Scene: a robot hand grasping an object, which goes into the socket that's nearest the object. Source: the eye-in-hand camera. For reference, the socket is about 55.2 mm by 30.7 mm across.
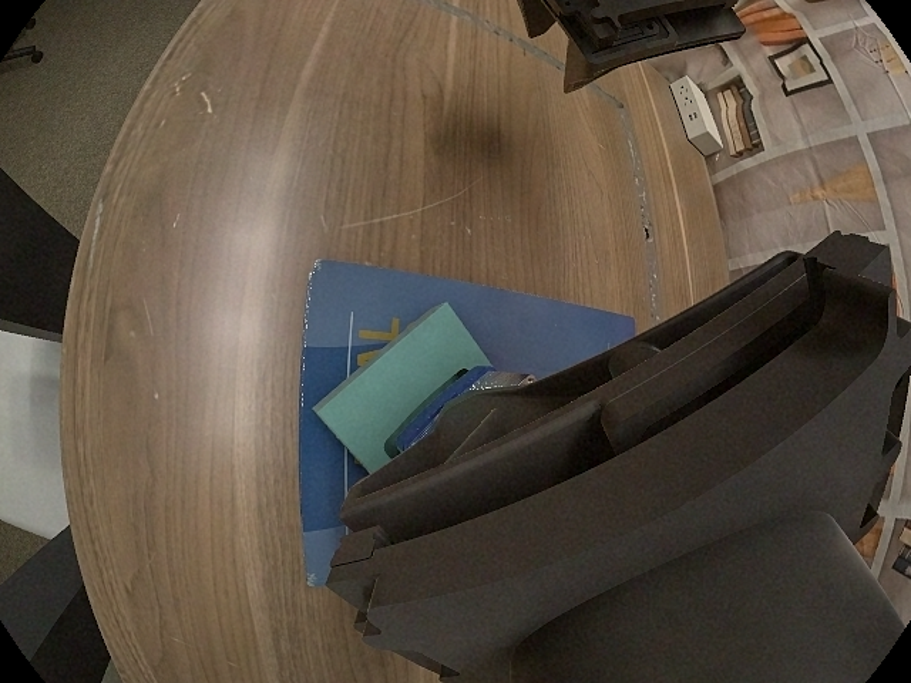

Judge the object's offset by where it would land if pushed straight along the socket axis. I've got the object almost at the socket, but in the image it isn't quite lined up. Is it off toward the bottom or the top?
top
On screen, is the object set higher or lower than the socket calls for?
higher
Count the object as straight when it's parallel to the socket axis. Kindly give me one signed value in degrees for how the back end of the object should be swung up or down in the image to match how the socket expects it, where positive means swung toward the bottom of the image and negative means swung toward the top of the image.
-4°
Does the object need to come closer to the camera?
No.
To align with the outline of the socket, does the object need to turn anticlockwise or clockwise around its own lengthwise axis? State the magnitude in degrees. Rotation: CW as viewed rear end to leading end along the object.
1° anticlockwise
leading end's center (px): [451, 420]
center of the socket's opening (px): [443, 426]
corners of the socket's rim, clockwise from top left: [377, 444], [464, 362], [498, 410], [421, 491]
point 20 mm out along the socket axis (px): [464, 432]
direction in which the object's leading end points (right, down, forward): [-0.45, 0.02, 0.89]
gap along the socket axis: 8.9 mm
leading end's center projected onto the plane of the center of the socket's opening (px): [442, 418]
